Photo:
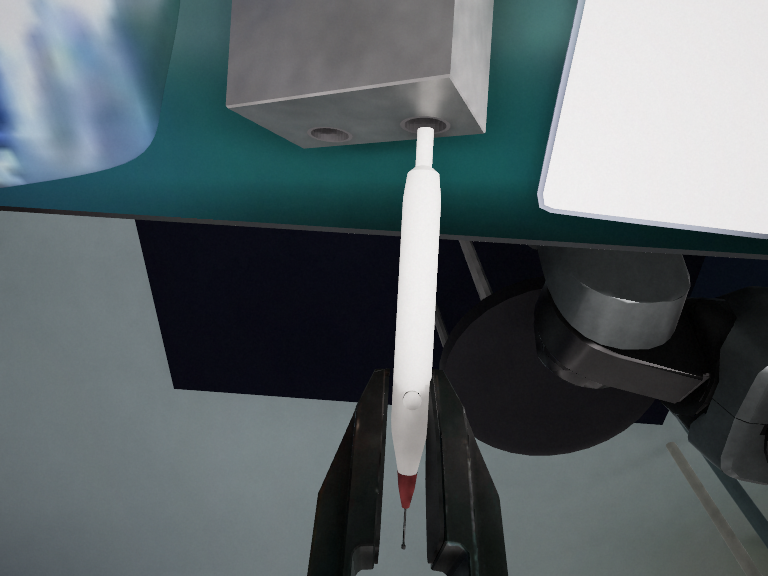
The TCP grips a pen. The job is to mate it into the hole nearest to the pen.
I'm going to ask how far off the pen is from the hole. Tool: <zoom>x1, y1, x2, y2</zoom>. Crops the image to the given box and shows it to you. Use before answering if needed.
<zoom>320, 90, 530, 300</zoom>
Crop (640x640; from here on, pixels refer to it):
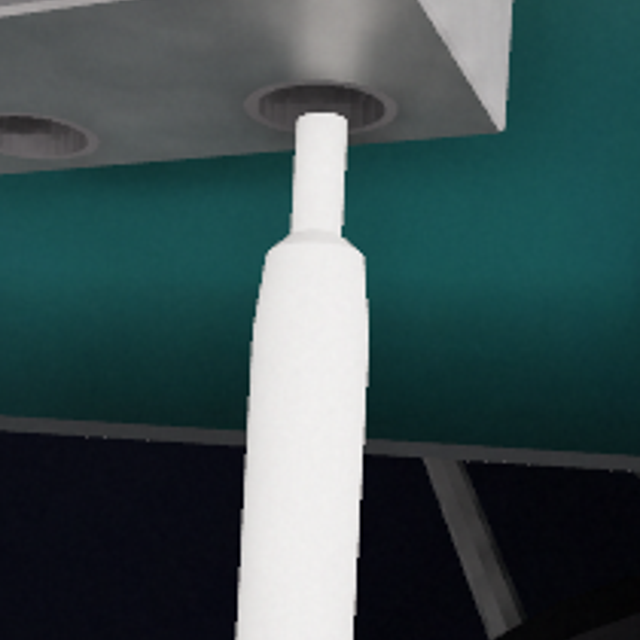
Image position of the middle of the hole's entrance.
[320, 109]
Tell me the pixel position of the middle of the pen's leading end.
[322, 121]
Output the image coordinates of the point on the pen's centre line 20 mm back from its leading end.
[311, 313]
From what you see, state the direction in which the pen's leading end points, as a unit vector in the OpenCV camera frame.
[0.06, -1.00, 0.01]
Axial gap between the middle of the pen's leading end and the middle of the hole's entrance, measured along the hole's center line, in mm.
2.1 mm
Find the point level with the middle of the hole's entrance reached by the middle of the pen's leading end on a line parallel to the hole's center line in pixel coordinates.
[323, 101]
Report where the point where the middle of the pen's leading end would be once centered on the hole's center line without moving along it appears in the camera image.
[319, 128]
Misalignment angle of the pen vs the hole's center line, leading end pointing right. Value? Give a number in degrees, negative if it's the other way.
0
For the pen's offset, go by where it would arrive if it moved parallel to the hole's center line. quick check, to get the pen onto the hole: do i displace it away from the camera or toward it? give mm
away from the camera, 2.1 mm
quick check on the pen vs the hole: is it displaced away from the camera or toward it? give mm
toward the camera, 2.1 mm
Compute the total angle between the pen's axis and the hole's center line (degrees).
1°
